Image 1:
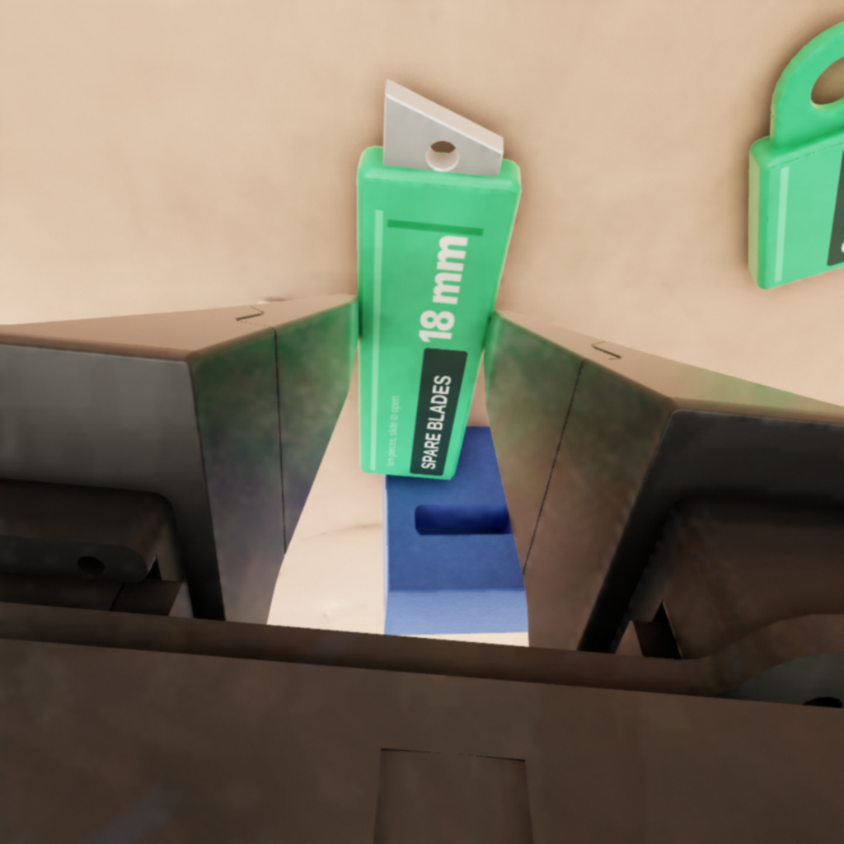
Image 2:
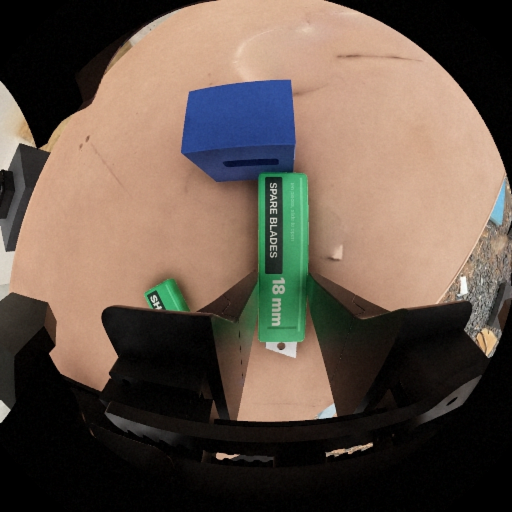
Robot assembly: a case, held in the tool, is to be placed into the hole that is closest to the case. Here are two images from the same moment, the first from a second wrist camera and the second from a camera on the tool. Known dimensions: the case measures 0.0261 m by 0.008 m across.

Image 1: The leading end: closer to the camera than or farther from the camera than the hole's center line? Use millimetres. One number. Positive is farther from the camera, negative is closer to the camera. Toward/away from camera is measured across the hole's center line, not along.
11.9
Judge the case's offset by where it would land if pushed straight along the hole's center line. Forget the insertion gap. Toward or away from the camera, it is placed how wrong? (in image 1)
Too far away from the camera
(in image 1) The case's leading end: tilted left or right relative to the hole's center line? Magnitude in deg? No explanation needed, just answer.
0°
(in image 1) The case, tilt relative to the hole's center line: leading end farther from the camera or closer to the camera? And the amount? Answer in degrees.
0°
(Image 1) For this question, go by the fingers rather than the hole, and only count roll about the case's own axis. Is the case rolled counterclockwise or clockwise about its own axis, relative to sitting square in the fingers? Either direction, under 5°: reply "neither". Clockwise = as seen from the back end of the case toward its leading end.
neither
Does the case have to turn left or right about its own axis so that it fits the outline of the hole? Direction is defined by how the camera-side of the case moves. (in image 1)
Right
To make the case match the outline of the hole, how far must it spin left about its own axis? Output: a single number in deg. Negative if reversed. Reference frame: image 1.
-6
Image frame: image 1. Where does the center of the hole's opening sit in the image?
(465, 519)
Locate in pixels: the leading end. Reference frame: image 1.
(407, 466)
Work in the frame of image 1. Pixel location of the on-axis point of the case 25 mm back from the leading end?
(413, 413)
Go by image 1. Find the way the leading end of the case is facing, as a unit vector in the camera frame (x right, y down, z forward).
[-0.08, 0.57, 0.82]
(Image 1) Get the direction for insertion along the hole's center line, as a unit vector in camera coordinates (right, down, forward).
[-0.08, 0.58, 0.81]
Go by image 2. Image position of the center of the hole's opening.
(250, 162)
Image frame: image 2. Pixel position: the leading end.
(282, 173)
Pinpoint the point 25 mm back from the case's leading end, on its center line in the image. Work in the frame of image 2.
(283, 218)
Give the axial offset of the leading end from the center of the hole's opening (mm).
1.1
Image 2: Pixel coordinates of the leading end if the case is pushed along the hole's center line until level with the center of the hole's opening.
(282, 171)
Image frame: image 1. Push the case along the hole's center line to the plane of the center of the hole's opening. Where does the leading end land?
(407, 468)
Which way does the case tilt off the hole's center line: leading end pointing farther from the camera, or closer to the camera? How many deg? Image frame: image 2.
0°
